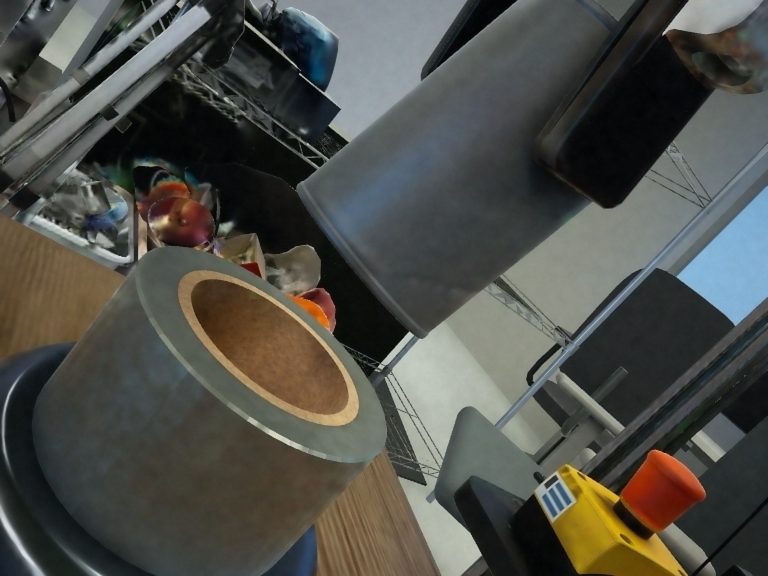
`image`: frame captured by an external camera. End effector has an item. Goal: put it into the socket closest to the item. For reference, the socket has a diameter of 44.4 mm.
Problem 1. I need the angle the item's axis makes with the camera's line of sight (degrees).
84.6
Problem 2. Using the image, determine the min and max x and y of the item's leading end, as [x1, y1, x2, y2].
[294, 187, 422, 340]
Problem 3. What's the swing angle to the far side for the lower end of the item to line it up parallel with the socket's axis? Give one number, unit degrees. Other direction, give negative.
5.5
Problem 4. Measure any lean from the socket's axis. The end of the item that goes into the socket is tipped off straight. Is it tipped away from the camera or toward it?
toward
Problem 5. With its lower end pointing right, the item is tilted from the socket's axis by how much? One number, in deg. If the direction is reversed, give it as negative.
-9.9
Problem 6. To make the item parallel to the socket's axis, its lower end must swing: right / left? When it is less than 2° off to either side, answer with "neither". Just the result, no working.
right
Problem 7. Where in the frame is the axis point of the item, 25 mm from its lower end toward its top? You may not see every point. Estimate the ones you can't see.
(449, 189)
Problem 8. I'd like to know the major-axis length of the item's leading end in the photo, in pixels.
199
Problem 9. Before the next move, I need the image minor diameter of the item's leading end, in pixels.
19
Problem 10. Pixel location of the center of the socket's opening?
(274, 343)
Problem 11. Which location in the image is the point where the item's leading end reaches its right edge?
(422, 338)
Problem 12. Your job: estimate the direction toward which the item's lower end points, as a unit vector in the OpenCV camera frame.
[-0.77, 0.63, 0.09]
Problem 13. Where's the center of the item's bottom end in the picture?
(360, 263)
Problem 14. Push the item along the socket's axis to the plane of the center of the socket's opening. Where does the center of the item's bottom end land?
(281, 355)
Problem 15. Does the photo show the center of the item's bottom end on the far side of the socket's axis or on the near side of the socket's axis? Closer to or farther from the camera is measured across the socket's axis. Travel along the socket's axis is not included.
near side
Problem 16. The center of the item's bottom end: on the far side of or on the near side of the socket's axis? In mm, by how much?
3.2 mm to the near side
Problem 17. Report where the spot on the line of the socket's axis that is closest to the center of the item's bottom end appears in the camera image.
(351, 252)
